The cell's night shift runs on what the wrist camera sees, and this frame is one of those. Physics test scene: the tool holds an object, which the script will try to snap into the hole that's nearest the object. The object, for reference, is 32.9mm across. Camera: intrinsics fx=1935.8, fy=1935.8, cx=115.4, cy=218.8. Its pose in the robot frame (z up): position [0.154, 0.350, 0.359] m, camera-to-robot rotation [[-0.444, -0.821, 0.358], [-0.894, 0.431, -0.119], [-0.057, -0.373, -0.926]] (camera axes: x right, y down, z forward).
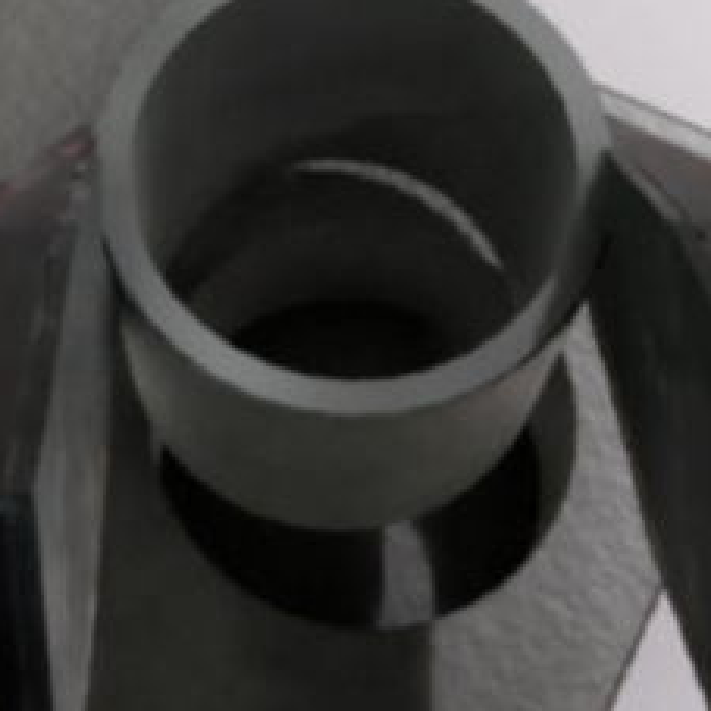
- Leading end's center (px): [334, 324]
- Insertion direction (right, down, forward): [0.06, 0.37, 0.93]
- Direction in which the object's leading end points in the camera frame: [0.07, 0.35, 0.93]
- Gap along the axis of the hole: 3 mm
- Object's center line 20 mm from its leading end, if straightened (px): [348, 231]
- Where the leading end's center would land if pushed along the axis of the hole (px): [332, 335]
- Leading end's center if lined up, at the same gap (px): [364, 405]

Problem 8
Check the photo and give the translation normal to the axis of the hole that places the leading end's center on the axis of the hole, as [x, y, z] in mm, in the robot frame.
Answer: [-6.8, 1.2, 0.0]

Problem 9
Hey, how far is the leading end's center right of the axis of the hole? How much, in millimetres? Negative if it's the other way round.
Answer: -3

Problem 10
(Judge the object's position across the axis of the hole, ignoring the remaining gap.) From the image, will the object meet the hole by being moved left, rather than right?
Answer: No

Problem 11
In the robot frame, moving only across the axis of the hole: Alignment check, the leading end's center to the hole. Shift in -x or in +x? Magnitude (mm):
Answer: 7 mm -x

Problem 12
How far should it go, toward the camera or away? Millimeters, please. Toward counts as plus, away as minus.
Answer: +6 mm

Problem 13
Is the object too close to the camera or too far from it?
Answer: Too far

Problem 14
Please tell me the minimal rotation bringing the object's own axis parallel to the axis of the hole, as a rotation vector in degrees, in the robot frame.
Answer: [1, 1, 0]
